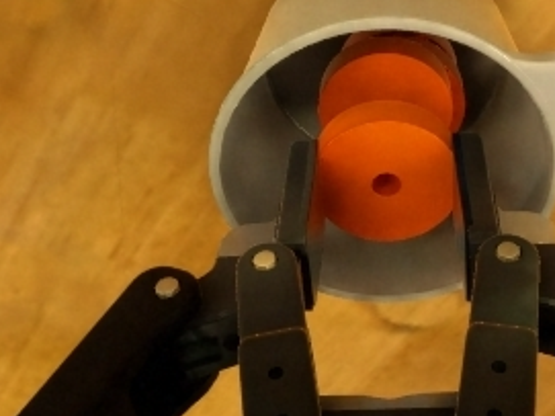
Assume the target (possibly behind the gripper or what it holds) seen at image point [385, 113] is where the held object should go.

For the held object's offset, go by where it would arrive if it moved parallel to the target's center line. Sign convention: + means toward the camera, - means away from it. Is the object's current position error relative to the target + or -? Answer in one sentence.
The error is -.

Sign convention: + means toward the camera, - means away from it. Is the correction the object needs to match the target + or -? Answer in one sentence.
The correction is +.
